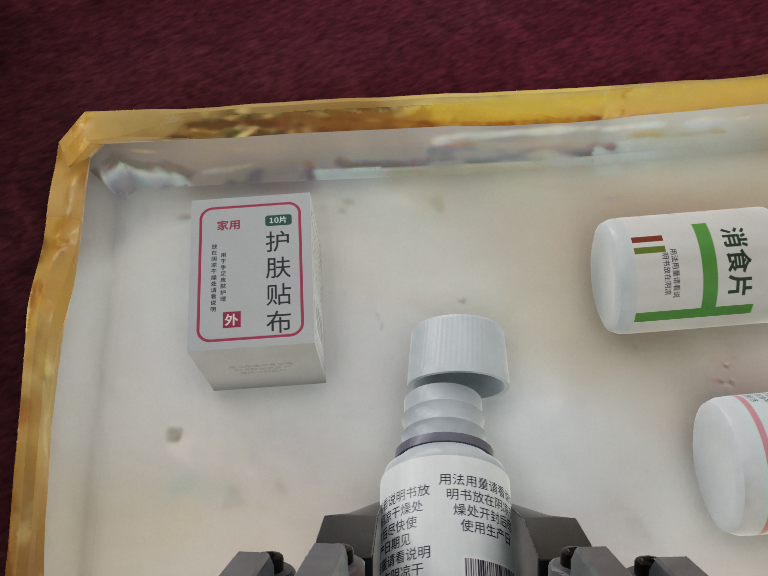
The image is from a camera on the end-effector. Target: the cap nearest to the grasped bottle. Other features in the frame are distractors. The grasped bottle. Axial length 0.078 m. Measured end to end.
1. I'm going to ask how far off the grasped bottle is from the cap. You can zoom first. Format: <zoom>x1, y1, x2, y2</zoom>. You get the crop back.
<zoom>280, 216, 640, 576</zoom>
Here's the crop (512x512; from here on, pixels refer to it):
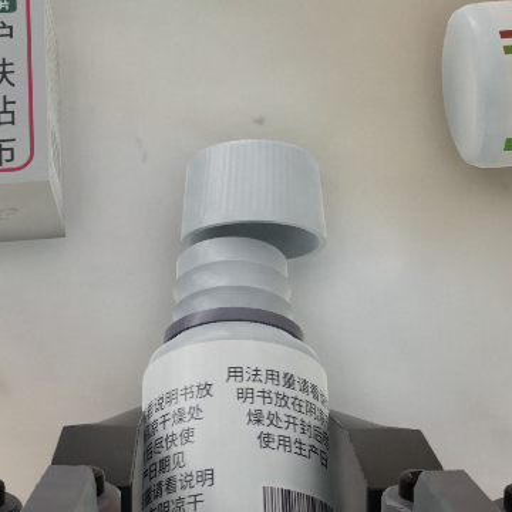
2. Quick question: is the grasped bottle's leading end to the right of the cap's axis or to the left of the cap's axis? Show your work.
Leading end at (231, 266), cap at (253, 243)
Gap along the axis ≈ 4.6 mm
Pushed straight in, it lands at (231, 243)
Its miss has a component of 22.5 px left
Scale that way ≈ 5.14 px/mm
Offset = 22.5 / 5.14 = 4.4 mm
Answer: left
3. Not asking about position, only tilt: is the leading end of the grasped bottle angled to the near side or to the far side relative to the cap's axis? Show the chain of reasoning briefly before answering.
If it were straight, the grasped bottle would be seen about 73° from end-on
It's seen about 59° from end-on
Its rear end leans 73 - 59 = 14° to the near side, so its leading end points to the far side
Answer: far side
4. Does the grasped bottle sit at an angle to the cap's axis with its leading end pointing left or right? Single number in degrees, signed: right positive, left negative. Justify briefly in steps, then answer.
Leading end at (231, 266)
30 mm back along its center line: (235, 411)
If it were straight, that would be at (233, 423)
The difference has a component of 2.6 px right
At about 5.53 px/mm, that's 2.6 / 5.53 = 0.5 mm
Its rear end leans asin(0.5 / 30) = 1° that way, so its leading end points left
Answer: -1
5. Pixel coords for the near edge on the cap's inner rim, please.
(254, 222)
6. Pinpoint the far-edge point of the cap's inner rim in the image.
(253, 262)
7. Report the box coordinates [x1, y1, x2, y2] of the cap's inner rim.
[188, 222, 319, 262]
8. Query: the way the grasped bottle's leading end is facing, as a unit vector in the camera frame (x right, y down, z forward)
[0.02, -0.79, 0.62]
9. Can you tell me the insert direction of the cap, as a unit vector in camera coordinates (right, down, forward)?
[0.02, -0.91, 0.41]
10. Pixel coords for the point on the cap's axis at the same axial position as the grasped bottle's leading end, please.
(254, 265)
